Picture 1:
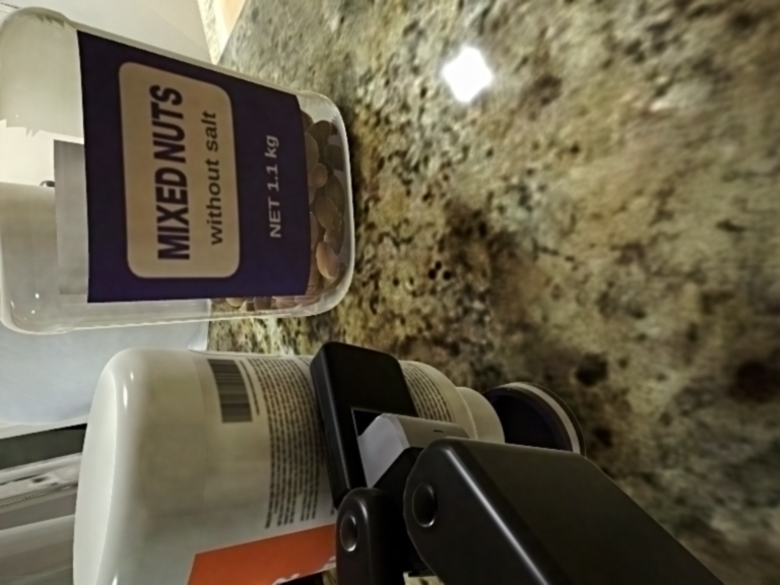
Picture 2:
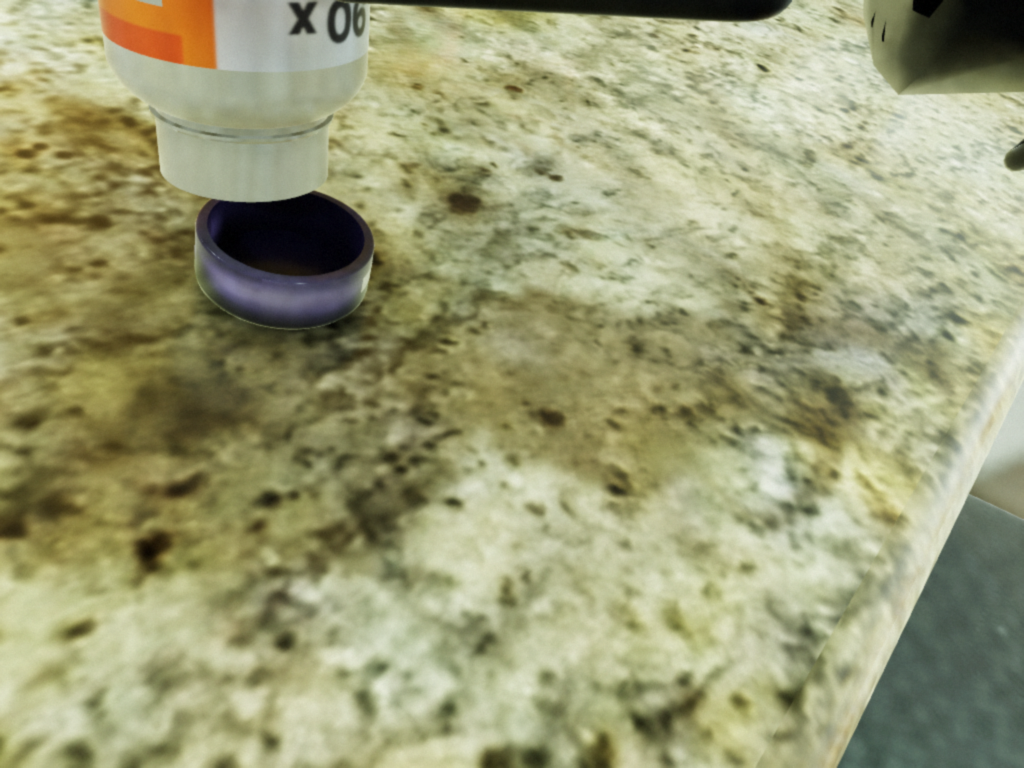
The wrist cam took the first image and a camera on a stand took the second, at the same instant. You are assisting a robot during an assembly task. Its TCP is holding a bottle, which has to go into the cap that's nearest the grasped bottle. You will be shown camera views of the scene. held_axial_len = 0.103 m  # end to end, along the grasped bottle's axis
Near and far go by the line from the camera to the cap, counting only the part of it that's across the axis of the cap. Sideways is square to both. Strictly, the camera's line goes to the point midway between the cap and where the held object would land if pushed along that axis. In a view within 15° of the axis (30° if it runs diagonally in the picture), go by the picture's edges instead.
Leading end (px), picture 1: (461, 440)
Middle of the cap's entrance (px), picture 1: (510, 447)
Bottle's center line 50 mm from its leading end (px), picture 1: (333, 454)
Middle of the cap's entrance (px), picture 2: (287, 229)
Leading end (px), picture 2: (246, 168)
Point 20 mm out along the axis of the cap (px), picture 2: (295, 151)
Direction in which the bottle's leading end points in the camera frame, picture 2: [-0.13, 0.81, 0.57]
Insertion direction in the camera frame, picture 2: [-0.25, 0.72, 0.64]
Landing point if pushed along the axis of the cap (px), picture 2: (242, 222)
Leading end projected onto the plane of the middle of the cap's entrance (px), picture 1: (487, 430)

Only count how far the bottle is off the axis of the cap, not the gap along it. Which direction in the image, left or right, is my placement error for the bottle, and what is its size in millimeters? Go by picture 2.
Left, 9.9 mm

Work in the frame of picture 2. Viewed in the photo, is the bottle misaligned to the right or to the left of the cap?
Left

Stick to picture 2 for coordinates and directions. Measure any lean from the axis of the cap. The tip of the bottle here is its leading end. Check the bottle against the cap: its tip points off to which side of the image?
Right

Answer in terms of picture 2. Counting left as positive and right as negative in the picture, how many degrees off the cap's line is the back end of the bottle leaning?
6°

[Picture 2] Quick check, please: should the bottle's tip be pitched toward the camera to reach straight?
No

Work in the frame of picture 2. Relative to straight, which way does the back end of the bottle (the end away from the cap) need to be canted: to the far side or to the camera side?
Camera side

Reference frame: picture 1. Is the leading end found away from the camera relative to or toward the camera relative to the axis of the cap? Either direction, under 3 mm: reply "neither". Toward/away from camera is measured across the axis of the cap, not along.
Away

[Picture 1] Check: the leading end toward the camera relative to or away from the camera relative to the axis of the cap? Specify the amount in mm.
Away, 6.1 mm
